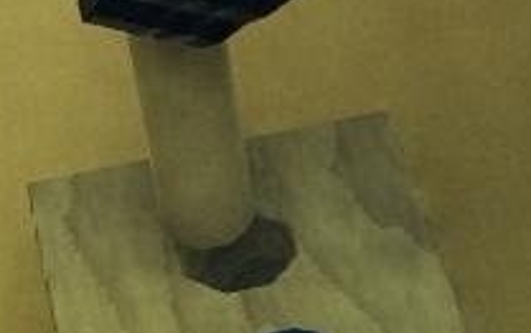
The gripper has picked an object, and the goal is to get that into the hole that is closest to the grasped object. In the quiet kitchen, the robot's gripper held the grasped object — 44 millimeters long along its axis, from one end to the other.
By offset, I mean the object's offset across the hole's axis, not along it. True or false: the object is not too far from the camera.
False
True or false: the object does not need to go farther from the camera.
True
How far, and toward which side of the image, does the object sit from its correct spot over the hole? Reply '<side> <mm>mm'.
left 2.3mm
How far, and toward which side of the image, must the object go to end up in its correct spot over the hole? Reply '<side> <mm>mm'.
right 2.3mm
